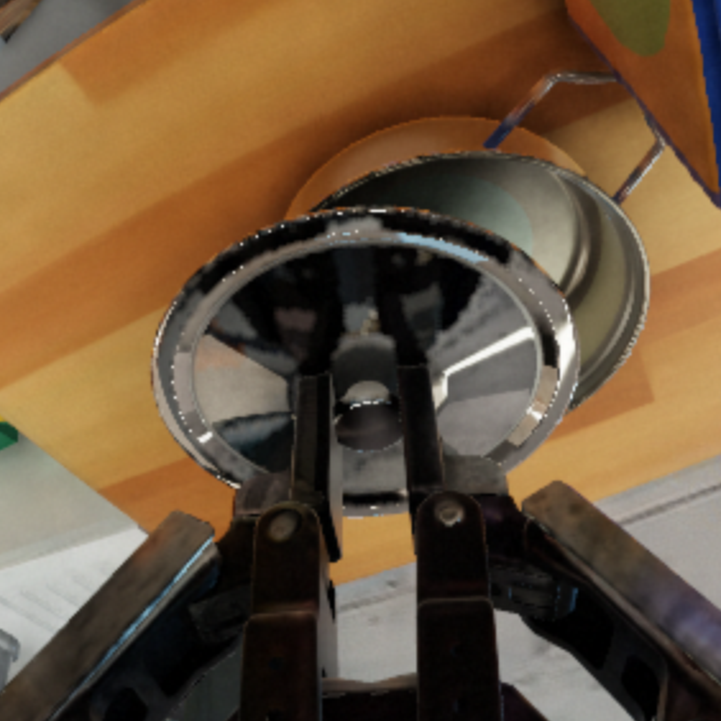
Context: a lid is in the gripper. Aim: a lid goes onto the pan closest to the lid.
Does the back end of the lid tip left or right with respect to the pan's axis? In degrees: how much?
left, 1°
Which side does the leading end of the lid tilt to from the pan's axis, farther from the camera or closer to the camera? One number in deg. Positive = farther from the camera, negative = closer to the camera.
+2
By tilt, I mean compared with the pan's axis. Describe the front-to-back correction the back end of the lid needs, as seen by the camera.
Leaning away from the camera
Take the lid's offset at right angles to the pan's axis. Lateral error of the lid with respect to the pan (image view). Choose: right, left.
Left
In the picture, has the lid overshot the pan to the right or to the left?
It has overshot to the left.
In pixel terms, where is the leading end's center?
x=367, y=383
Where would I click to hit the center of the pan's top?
x=457, y=328
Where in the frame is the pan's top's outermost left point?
x=257, y=358
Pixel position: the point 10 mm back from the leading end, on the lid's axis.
x=369, y=415
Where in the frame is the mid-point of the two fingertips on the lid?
x=368, y=398
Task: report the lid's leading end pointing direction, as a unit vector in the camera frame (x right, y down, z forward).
[-0.02, -0.68, 0.73]
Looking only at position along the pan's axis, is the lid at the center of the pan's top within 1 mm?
no
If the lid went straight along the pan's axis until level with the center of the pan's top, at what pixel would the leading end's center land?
x=363, y=338
